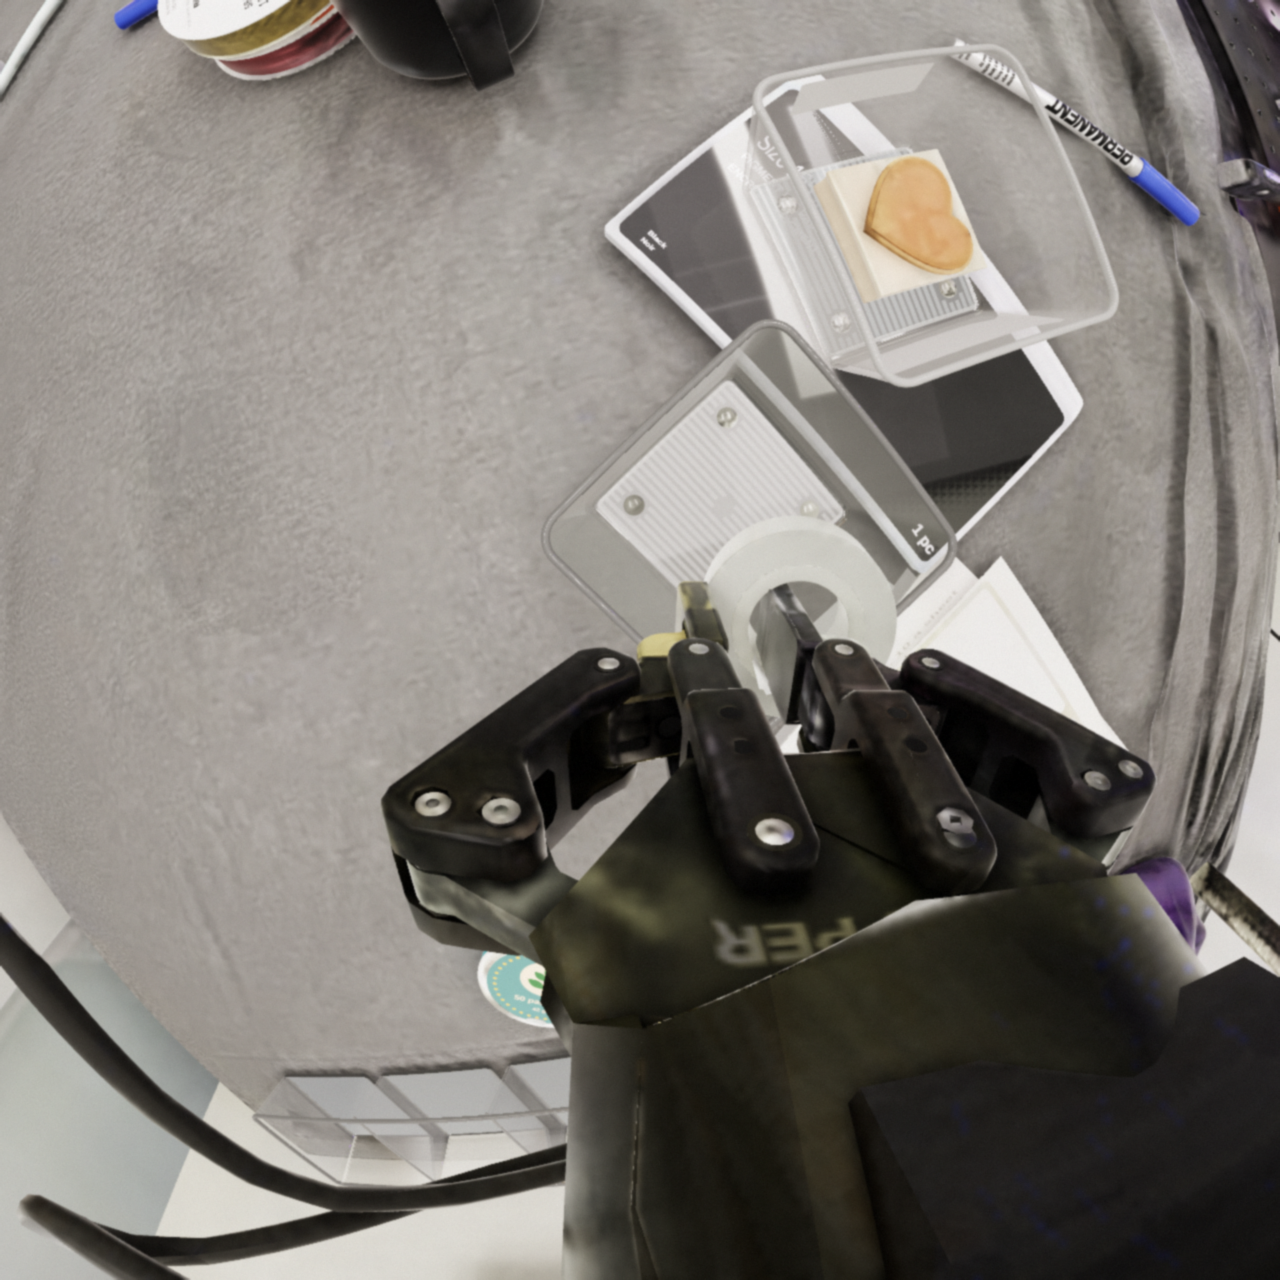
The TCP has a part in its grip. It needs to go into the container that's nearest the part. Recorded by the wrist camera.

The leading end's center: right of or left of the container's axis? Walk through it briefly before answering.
Leading end at (792, 606), container at (764, 541)
Gap along the axis ≈ 10.5 mm
Pushed straight in, it lands at (783, 596)
Its miss has a component of 21.7 px right
Scale that way ≈ 3.19 px/mm
Offset = 21.7 / 3.19 = 6.8 mm
=> right
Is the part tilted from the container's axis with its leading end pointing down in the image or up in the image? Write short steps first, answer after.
Leading end at (792, 606)
10 mm back along its center line: (795, 618)
If it were straight, that would be at (801, 616)
The difference has a component of 1.8 px down in the image
At about 3.45 px/mm, that's 1.8 / 3.45 = 0.5 mm
Its back end leans asin(0.5 / 10) = 3° that way, so its leading end points up in the image
=> up
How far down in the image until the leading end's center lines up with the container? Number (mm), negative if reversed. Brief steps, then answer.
Leading end at (792, 606), container at (764, 541)
Gap along the axis ≈ 10.5 mm
Pushed straight in, it lands at (783, 596)
Its miss has a component of 54.8 px down in the image
Scale that way ≈ 3.22 px/mm
Offset = 54.8 / 3.22 = 17.0 mm
=> -17.0
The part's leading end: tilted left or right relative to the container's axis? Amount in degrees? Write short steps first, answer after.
Leading end at (792, 606)
10 mm back along its center line: (795, 618)
If it were straight, that would be at (801, 616)
The difference has a component of 5.8 px left
At about 3.44 px/mm, that's 5.8 / 3.44 = 1.7 mm
Its back end leans asin(1.7 / 10) = 10° that way, so its leading end points right
=> right, 10°
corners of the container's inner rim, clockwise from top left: (536, 539), (774, 314), (961, 550), (748, 742)
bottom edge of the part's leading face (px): (784, 689)
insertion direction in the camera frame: [-0.04, -0.34, 0.94]
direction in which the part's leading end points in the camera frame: [0.13, -0.38, 0.91]
